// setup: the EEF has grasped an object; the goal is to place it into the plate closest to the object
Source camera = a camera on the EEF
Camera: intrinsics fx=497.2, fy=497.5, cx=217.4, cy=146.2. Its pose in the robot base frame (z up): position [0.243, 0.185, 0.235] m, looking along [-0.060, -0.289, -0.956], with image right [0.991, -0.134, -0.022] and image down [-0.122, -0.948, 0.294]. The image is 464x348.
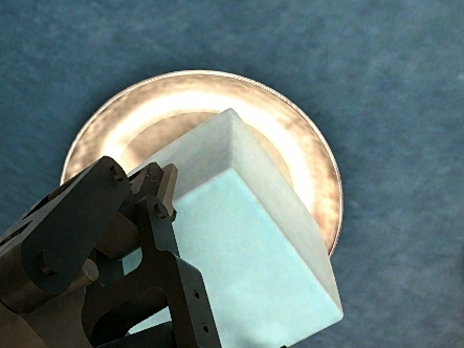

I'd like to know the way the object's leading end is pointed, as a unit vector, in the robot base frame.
[0.02, 0.06, -1.00]
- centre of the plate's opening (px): [200, 212]
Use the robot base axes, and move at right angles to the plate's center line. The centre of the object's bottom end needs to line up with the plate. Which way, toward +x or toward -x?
-x
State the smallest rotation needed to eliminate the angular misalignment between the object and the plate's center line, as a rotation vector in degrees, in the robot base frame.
[-3, 1, 0]
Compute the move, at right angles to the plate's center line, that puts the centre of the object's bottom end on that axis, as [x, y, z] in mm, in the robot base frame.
[-7.7, -5.7, 0.0]
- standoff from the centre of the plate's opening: 5 mm
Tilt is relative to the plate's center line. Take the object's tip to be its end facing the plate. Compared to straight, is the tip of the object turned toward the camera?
Yes
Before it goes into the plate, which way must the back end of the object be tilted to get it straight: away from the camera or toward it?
The back end must be tilted 3° toward the camera.
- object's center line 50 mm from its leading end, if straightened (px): [210, 258]
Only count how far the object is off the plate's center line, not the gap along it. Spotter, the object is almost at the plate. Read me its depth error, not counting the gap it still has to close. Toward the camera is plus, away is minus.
+7 mm
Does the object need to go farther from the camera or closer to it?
Farther from the camera, by 7 mm.
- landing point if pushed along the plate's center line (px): [214, 200]
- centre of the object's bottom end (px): [213, 204]
